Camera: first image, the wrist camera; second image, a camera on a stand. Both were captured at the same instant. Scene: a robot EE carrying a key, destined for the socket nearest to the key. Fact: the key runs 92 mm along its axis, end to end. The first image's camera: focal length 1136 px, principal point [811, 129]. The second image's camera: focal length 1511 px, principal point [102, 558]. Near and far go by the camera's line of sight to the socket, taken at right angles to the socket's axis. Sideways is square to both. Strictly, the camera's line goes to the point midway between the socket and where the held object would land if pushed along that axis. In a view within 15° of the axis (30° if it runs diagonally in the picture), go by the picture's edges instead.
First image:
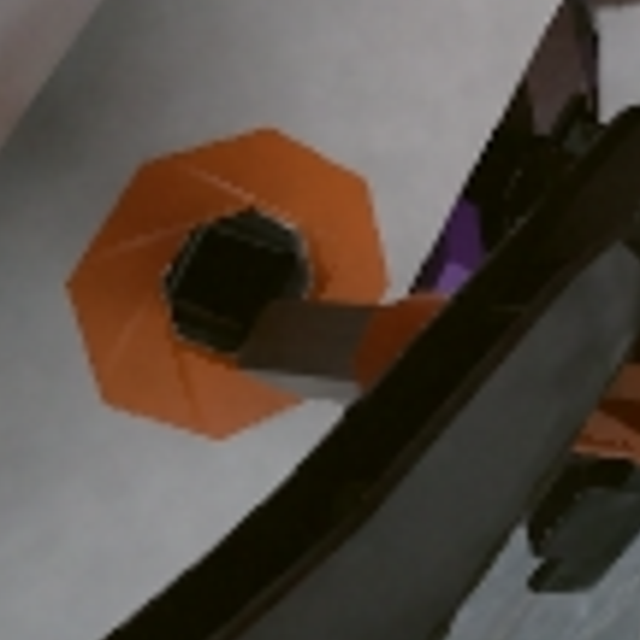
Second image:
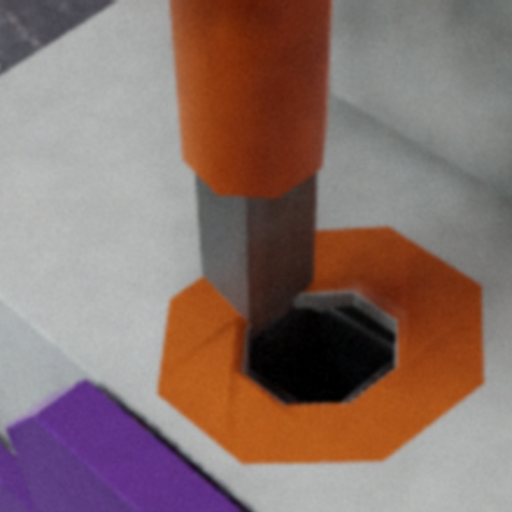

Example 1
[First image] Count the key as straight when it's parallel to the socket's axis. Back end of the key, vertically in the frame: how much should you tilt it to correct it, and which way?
11°, down
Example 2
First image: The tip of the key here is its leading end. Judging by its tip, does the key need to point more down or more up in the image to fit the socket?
up
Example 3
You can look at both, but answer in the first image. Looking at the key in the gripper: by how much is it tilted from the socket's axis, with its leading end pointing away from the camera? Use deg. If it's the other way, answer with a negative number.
-3
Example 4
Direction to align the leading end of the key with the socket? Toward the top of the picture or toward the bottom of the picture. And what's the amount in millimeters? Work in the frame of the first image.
Up, 5.1 mm
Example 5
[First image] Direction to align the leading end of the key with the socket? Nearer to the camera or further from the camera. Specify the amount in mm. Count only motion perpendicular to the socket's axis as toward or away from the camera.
Nearer, 3.0 mm
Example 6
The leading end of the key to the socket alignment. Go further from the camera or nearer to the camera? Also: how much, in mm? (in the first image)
Nearer, 3.0 mm
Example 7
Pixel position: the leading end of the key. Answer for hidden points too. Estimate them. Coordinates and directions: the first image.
[268, 346]
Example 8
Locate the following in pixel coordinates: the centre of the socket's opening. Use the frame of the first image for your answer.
[245, 283]
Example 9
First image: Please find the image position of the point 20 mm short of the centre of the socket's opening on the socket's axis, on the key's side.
[342, 320]
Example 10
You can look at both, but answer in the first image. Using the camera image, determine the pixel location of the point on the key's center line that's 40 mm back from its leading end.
[546, 371]
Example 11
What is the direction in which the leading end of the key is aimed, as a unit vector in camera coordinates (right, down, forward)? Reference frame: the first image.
[-0.85, 0.05, 0.52]
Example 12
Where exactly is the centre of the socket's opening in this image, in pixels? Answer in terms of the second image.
[319, 339]
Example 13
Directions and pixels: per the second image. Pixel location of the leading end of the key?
[258, 294]
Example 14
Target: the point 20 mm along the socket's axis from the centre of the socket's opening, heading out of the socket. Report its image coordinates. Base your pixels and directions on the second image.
[303, 186]
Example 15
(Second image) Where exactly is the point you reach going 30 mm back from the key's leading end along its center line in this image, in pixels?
[254, 77]
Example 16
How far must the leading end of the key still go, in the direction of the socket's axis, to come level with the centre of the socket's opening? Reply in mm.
5.2 mm
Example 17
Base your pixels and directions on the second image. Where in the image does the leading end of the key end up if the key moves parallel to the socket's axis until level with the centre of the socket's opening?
[263, 331]
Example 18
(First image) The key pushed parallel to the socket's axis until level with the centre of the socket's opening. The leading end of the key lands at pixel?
[245, 336]
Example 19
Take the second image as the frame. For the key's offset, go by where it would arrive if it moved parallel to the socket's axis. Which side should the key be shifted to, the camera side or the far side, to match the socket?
The camera side, 2.2 mm.
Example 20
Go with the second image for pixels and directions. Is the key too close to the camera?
No.
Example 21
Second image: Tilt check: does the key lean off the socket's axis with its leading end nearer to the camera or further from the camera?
Further
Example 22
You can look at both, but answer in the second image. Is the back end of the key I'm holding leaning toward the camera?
Yes.
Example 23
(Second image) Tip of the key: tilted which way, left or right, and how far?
4° to the left
